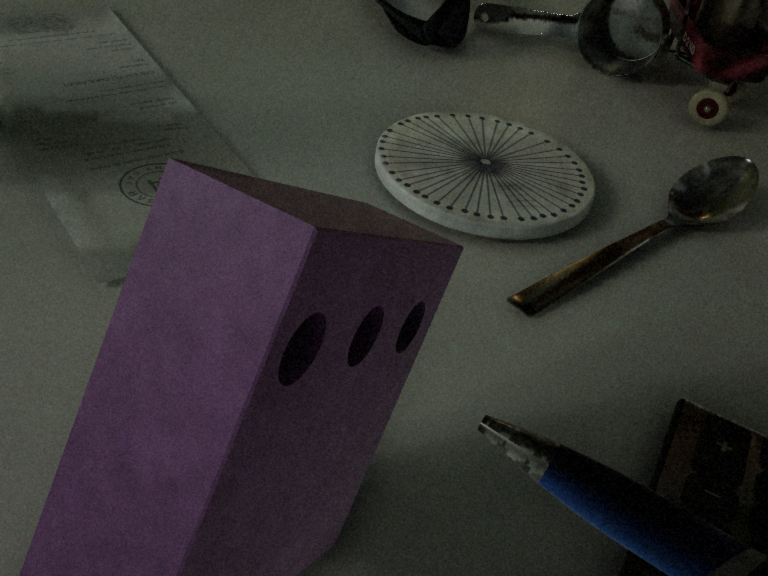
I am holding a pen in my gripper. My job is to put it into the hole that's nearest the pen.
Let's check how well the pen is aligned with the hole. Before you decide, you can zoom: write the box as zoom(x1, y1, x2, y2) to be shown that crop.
zoom(290, 120, 660, 490)
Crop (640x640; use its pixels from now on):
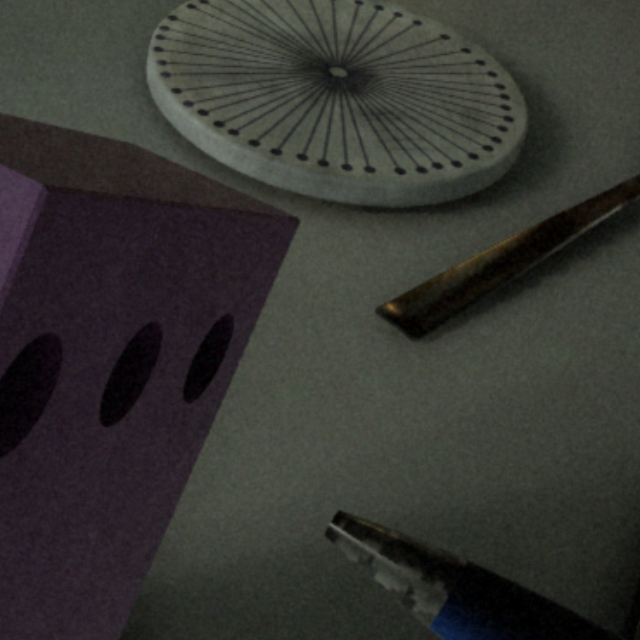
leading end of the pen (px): (331, 522)
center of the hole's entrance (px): (131, 374)
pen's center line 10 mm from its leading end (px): (411, 571)
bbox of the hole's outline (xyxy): [99, 321, 162, 427]
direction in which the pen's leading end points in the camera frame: [-0.83, -0.49, 0.26]
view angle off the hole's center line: 72 degrees
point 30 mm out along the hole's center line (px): (369, 497)
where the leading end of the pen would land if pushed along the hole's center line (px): (124, 413)
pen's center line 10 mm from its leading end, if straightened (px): (414, 566)

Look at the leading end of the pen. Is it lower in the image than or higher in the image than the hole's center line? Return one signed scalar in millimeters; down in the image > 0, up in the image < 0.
4

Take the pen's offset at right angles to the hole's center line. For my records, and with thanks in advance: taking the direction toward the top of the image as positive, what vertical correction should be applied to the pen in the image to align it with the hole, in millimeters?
+4 mm

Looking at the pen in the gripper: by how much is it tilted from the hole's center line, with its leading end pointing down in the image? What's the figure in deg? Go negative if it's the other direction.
-4

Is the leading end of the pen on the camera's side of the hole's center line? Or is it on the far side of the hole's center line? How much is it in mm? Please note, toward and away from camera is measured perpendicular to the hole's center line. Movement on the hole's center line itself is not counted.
4 mm to the far side

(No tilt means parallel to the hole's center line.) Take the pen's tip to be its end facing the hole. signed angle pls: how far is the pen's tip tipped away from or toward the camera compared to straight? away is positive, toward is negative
-4°

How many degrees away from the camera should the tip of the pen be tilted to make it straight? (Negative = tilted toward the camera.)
4°
